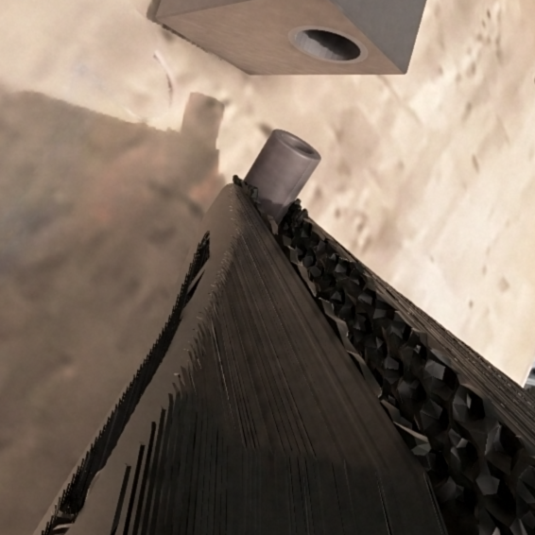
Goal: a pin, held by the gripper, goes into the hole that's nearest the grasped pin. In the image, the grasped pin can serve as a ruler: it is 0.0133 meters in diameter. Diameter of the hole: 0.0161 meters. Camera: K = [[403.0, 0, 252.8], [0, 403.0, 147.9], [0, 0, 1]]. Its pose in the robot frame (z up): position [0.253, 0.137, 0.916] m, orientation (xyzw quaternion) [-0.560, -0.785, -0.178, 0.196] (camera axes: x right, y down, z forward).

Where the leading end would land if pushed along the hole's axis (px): (326, 46)
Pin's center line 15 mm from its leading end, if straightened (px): (279, 204)
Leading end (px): (297, 143)
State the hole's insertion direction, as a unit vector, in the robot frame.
[-1.00, 0.00, 0.00]
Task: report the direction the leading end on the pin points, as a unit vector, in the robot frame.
[-0.89, -0.01, 0.45]
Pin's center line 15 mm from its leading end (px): (266, 193)
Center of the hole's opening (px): (327, 46)
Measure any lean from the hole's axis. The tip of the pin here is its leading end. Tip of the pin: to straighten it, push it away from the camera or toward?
Away
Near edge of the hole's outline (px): (331, 32)
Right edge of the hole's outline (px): (360, 54)
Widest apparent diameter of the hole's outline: 68 px
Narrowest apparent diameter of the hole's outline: 27 px
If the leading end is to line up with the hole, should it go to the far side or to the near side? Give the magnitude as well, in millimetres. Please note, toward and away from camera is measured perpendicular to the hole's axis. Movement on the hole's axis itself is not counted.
Near side, 0.5 mm
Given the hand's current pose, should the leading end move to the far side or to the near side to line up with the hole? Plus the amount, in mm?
Near side, 0.5 mm
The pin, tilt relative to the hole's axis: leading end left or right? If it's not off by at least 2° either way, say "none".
Right
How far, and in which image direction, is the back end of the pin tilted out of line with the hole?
15° to the left
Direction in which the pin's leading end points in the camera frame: [0.48, -0.82, -0.30]
